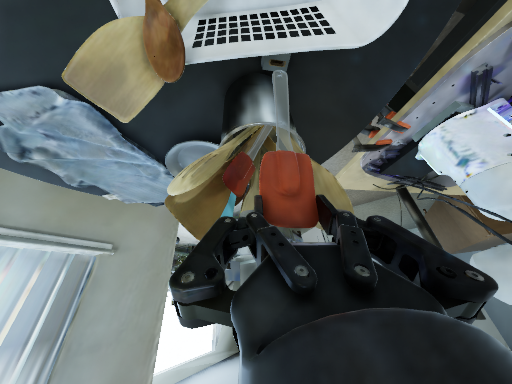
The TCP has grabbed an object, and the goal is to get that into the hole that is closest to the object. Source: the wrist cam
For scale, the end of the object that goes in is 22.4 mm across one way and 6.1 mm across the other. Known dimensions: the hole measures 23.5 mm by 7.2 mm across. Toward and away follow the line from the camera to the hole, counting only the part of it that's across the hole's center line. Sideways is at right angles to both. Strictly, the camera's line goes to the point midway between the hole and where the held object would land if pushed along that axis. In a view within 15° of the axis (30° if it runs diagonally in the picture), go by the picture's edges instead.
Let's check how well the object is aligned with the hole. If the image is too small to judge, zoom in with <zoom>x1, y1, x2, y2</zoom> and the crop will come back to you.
<zoom>220, 40, 320, 140</zoom>
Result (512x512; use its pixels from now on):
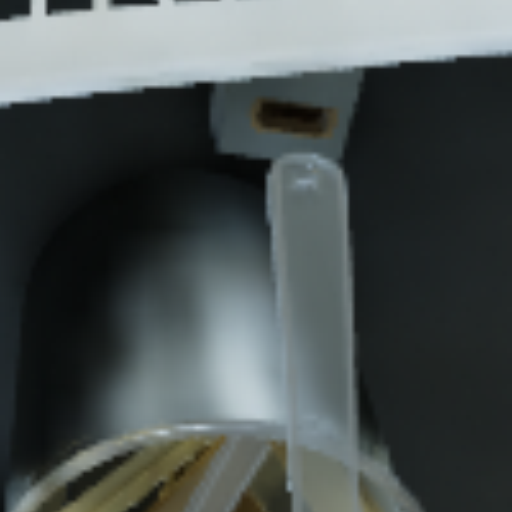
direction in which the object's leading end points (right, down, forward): [0.02, -0.89, 0.46]
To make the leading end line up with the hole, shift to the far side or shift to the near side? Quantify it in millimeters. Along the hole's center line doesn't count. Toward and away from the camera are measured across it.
2 mm to the near side
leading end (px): (303, 159)
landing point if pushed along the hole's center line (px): (293, 126)
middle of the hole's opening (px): (293, 119)
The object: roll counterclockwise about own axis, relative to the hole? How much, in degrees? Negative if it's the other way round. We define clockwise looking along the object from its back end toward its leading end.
+5.9
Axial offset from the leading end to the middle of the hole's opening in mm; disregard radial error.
Can't tell exactly at this size: roughly 0 to 31 mm. A closer look would help.
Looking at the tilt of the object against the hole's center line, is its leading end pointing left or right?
right
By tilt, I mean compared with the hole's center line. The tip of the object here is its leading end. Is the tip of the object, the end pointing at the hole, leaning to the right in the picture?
Yes
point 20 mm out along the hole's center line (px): (302, 148)
